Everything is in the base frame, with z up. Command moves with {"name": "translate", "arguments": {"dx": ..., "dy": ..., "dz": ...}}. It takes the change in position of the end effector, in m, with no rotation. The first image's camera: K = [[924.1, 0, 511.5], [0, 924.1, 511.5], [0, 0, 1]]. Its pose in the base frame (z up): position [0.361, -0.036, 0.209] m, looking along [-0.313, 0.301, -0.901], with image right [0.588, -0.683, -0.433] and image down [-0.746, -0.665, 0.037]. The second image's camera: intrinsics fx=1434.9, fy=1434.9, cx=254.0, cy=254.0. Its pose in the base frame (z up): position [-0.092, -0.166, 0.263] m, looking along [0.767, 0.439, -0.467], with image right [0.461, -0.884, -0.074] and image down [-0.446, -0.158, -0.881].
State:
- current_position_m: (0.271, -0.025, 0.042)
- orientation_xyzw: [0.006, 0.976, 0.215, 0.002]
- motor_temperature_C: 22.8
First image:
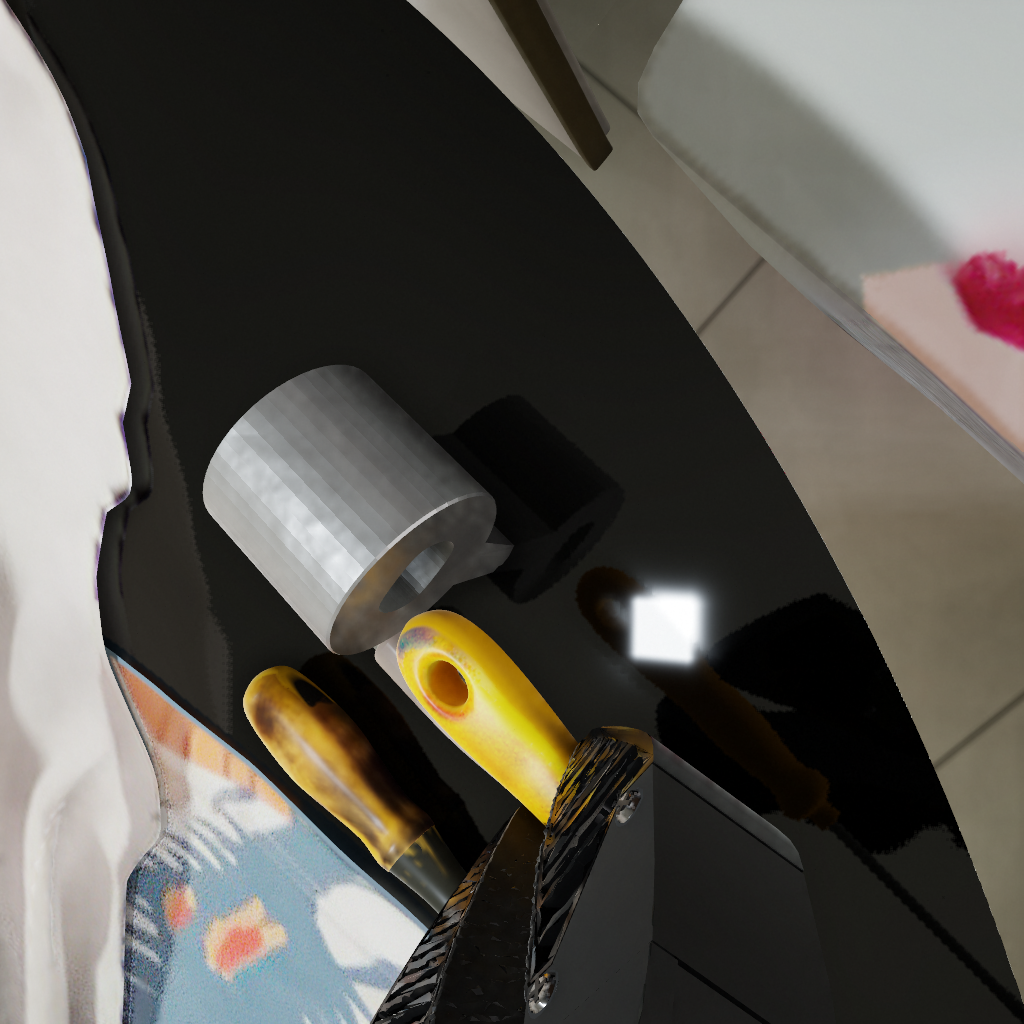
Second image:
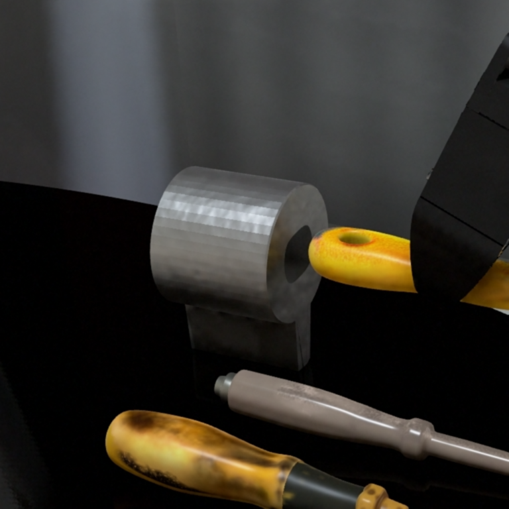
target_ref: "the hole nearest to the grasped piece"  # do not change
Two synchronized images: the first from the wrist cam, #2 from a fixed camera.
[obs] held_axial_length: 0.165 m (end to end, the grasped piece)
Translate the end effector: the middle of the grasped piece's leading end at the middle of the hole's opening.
{"name": "translate", "arguments": {"dx": 0.005, "dy": 0.007, "dz": -0.006}}
